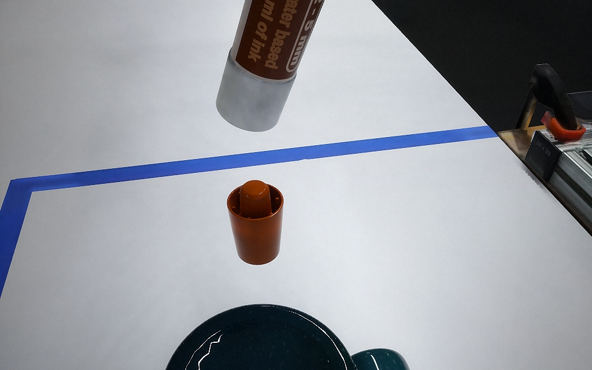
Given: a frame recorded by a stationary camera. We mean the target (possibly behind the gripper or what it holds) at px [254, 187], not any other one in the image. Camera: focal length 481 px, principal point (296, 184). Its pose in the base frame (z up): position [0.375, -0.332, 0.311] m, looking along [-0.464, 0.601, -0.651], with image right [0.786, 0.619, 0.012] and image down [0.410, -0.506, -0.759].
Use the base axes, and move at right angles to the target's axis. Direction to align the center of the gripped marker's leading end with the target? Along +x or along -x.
+x
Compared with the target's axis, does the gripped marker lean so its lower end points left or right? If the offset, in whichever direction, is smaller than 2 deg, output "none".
left
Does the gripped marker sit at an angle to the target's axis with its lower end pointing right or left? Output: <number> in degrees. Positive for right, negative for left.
-17
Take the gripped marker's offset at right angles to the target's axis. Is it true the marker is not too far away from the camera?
No
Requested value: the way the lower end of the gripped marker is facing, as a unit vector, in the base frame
[-0.30, -0.12, -0.95]
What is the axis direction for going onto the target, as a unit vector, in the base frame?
[0.00, 0.00, -1.00]
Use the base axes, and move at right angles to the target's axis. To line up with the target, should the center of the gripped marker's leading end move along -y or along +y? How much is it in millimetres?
-y, 0.8 mm
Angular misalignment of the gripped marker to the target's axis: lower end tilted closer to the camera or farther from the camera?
farther
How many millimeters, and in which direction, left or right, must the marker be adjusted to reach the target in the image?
0.6 mm, right
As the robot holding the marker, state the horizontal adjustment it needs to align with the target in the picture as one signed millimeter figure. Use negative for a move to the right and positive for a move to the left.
-0.6 mm
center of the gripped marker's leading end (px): (247, 110)
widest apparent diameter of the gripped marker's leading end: 66 px
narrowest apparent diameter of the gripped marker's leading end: 39 px
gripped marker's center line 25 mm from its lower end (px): (274, 30)
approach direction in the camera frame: [-0.01, 0.76, 0.65]
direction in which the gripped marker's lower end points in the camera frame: [-0.32, 0.66, 0.68]
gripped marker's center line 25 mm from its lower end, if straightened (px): (242, 21)
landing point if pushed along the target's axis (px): (252, 183)
